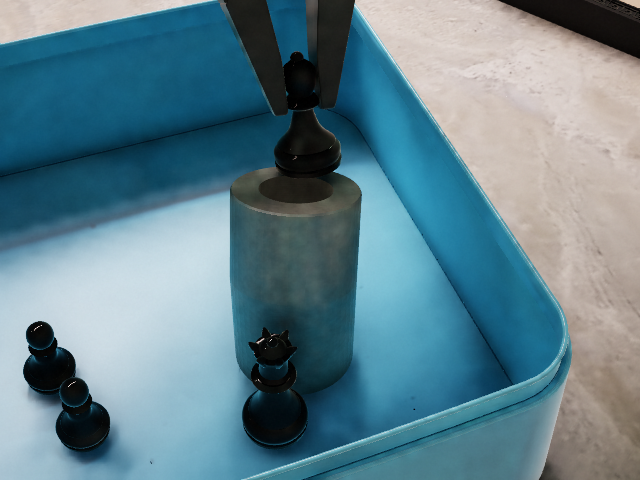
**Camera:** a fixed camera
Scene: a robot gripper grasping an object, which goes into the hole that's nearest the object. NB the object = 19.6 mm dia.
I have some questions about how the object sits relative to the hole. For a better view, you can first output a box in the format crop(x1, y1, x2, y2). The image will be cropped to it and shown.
crop(170, 60, 400, 290)
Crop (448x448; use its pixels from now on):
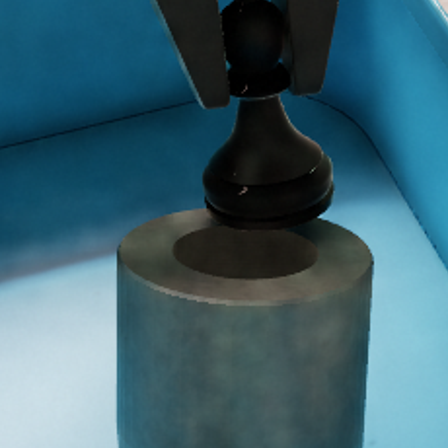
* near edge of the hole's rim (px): (244, 279)
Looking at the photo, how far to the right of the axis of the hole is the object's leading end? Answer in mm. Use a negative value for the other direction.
3
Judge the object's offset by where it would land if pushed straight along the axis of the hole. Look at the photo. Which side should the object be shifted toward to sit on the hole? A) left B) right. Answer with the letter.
A
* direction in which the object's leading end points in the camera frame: [0.10, 0.86, 0.50]
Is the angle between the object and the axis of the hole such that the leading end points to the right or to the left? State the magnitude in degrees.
8° right
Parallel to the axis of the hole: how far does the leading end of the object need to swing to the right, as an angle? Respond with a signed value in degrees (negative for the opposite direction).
-8
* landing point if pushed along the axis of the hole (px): (269, 217)
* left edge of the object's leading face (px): (206, 208)
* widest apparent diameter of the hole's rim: 147 px
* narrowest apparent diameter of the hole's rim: 54 px
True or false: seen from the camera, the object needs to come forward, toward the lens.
True
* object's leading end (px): (270, 203)
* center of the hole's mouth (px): (245, 251)
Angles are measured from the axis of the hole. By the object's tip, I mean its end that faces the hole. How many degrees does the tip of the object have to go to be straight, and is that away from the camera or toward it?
6°, toward the camera
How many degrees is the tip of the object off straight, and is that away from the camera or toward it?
6°, away from the camera
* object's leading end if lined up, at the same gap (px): (246, 236)
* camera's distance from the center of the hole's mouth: 30.9 cm
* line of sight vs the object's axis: 64°
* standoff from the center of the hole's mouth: 2 mm
